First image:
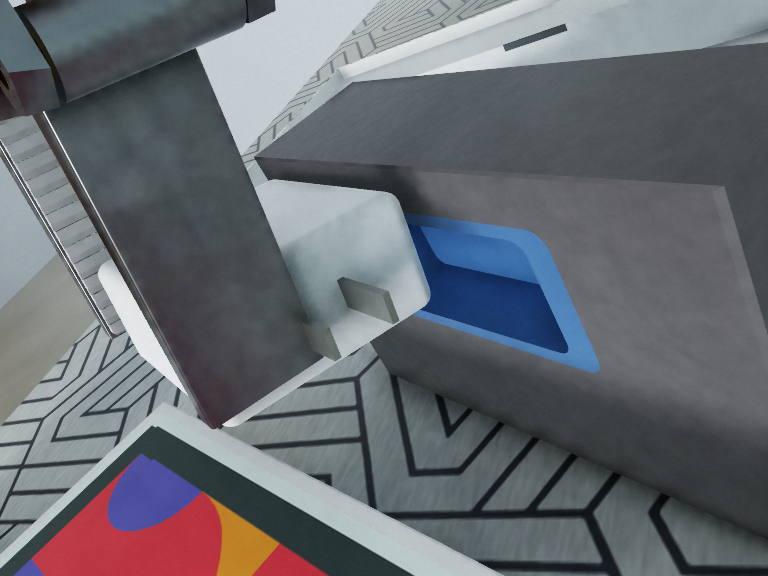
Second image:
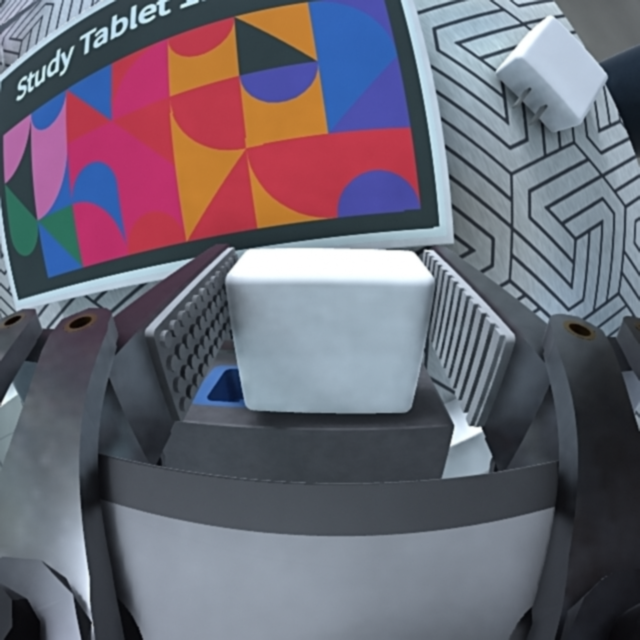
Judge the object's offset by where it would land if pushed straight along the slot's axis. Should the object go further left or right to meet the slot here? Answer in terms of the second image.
left
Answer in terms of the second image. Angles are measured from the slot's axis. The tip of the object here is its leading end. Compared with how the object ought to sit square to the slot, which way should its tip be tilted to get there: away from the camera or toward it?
Toward it
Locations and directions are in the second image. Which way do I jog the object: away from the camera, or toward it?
away
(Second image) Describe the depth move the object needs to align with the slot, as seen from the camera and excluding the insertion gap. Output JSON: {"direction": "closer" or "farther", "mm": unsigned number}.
{"direction": "farther", "mm": 17}
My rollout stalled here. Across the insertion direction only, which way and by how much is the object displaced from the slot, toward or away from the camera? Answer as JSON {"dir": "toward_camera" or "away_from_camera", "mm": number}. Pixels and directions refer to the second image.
{"dir": "toward_camera", "mm": 17}
